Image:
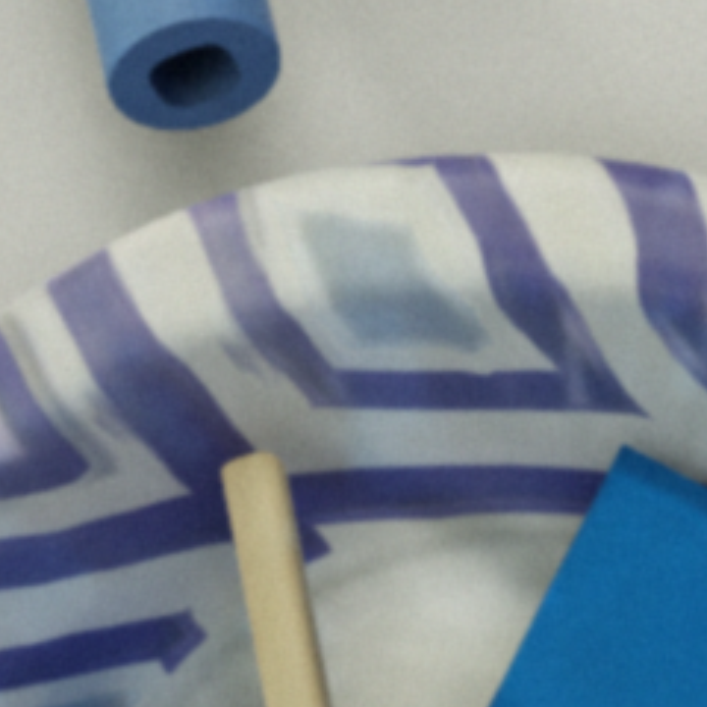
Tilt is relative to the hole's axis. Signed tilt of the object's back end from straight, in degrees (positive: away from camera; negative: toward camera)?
-6°
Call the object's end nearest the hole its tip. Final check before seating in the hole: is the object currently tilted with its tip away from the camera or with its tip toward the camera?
It is tilted with its tip 6° away from the camera.
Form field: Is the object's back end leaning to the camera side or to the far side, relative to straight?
The back end leans 6° to the camera side.
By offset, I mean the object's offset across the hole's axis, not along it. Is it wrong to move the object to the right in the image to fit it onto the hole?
No
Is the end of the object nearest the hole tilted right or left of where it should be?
right
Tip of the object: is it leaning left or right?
Right.
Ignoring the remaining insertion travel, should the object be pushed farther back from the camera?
No.
